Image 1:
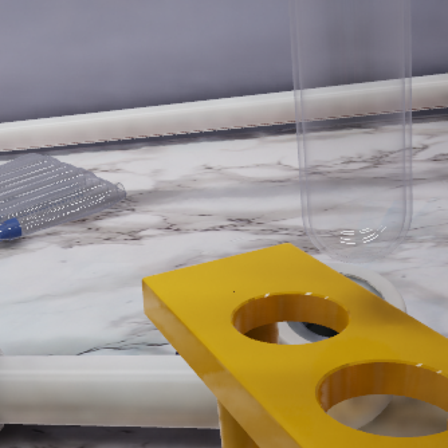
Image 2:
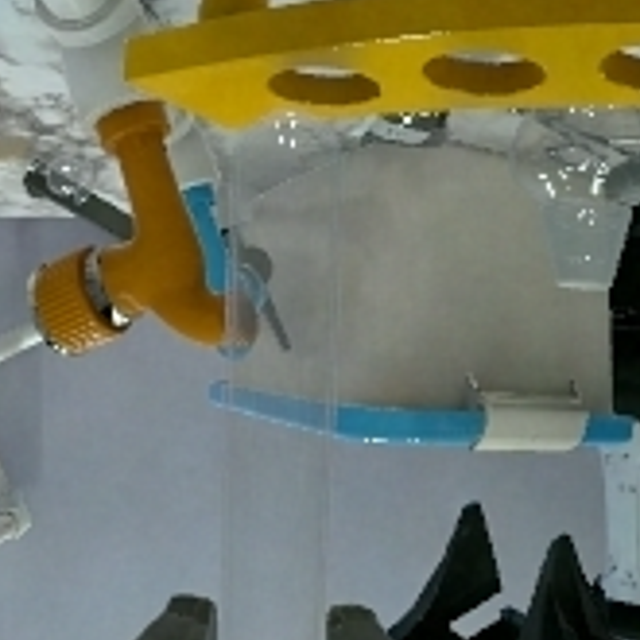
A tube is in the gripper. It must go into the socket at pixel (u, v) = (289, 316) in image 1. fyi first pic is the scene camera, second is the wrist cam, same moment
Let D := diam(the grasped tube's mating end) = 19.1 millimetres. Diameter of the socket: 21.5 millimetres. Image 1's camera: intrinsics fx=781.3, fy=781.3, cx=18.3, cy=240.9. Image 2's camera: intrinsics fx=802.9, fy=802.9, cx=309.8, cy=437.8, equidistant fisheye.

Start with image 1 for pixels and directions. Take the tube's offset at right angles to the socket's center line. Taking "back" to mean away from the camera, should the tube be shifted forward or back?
forward
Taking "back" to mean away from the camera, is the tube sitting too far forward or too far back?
too far back
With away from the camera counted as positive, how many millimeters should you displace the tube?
-6.1 mm
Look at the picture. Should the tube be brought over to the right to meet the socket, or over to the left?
left
